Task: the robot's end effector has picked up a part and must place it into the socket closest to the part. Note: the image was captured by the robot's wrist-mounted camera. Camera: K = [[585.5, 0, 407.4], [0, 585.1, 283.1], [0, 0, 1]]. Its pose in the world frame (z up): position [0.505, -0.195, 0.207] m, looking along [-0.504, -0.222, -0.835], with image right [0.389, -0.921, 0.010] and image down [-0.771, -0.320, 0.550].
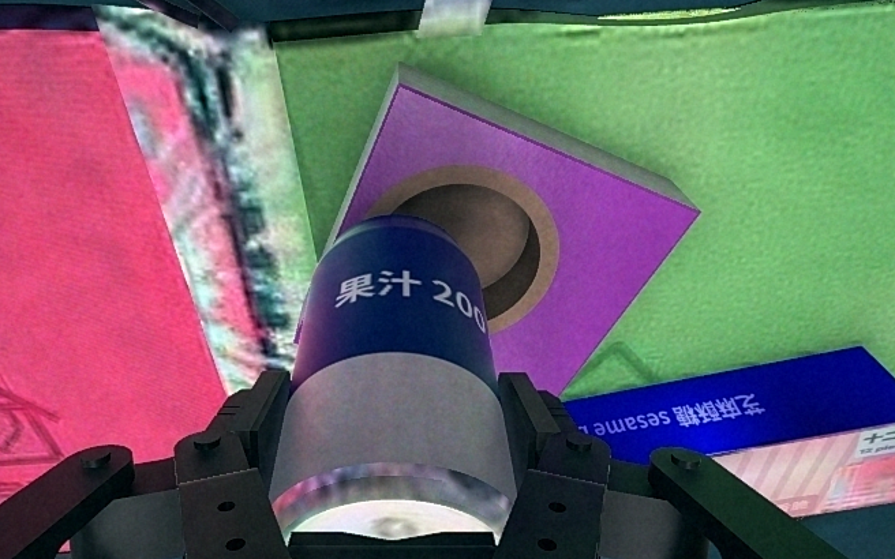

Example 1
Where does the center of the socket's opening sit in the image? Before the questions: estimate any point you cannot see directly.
(456, 261)
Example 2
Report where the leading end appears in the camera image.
(395, 275)
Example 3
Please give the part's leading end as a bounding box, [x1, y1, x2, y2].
[324, 214, 466, 328]
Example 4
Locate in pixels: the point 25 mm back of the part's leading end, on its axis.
(395, 324)
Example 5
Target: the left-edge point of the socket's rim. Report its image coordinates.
(372, 267)
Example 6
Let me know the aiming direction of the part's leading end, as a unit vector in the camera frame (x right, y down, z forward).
[-0.01, -0.61, 0.79]
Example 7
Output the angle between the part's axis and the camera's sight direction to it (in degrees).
37
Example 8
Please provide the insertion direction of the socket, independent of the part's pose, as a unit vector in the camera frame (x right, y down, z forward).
[-0.01, -0.55, 0.83]
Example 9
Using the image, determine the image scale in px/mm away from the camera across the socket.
2.4
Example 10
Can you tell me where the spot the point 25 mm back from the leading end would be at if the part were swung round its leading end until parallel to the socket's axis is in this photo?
(395, 319)
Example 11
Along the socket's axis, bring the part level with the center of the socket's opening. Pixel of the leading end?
(396, 266)
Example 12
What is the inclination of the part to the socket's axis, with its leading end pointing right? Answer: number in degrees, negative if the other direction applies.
0
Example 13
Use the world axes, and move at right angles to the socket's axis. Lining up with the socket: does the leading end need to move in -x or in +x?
+x
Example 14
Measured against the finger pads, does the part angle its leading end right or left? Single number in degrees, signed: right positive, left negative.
0
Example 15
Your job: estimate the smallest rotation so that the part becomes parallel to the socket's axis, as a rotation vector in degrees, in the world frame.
[-2, 4, 0]
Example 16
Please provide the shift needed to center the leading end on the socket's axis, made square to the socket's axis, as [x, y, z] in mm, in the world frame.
[10.1, -18.7, 0.0]
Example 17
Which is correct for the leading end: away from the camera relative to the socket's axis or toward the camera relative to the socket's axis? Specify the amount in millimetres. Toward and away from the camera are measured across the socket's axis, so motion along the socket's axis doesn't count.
0.5 mm away
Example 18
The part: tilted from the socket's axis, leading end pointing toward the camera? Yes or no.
yes
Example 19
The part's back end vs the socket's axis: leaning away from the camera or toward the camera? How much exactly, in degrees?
5° away
